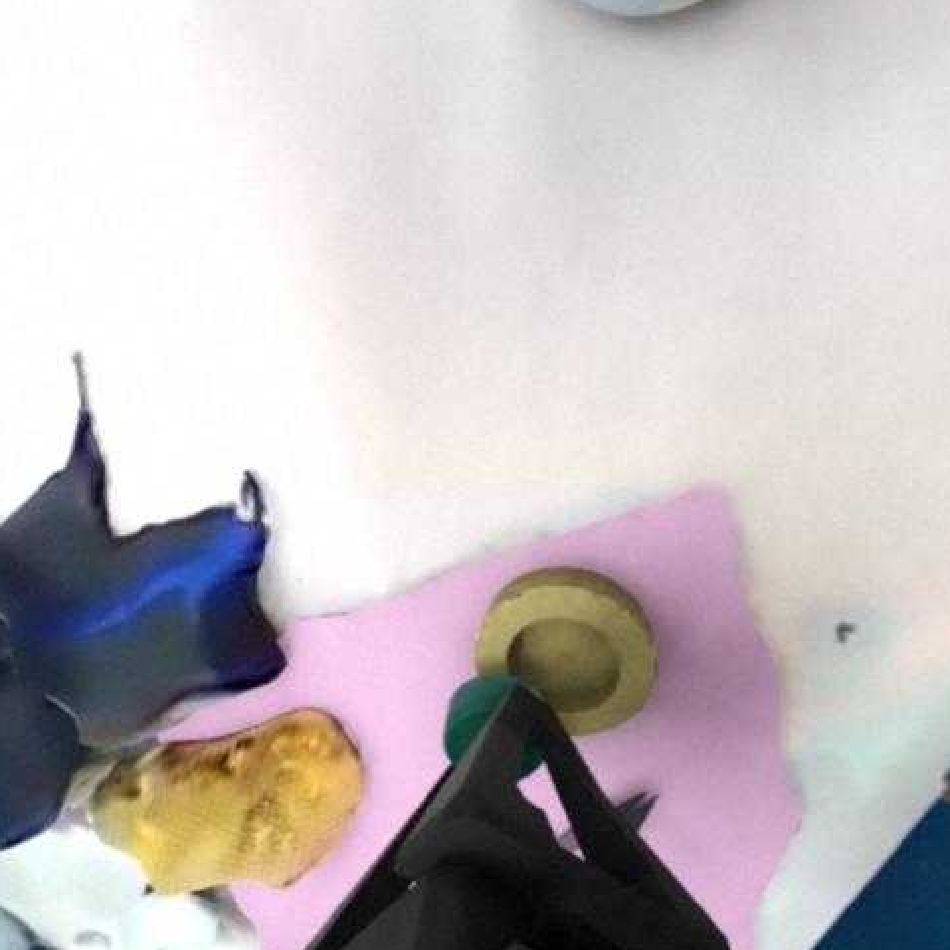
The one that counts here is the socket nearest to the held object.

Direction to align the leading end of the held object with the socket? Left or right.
Right
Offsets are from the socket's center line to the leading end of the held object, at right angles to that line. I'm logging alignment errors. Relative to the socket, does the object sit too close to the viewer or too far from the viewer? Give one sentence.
It sits too far from the viewer.
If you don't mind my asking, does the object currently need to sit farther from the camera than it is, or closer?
closer
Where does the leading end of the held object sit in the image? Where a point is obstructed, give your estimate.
(497, 714)
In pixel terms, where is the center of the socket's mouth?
(562, 667)
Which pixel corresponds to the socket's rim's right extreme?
(620, 679)
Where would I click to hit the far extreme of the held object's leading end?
(491, 751)
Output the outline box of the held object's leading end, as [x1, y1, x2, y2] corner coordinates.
[447, 673, 548, 751]
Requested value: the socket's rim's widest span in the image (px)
117 px
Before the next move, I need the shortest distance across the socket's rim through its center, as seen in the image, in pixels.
94 px
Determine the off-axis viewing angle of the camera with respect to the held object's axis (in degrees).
43°
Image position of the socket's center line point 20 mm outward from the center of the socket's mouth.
(557, 709)
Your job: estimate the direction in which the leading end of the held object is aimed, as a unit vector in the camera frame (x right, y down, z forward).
[0.03, -0.41, 0.91]
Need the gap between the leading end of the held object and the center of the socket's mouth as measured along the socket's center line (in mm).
4.7 mm
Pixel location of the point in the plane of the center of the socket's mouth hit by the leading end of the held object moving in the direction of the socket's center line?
(500, 704)
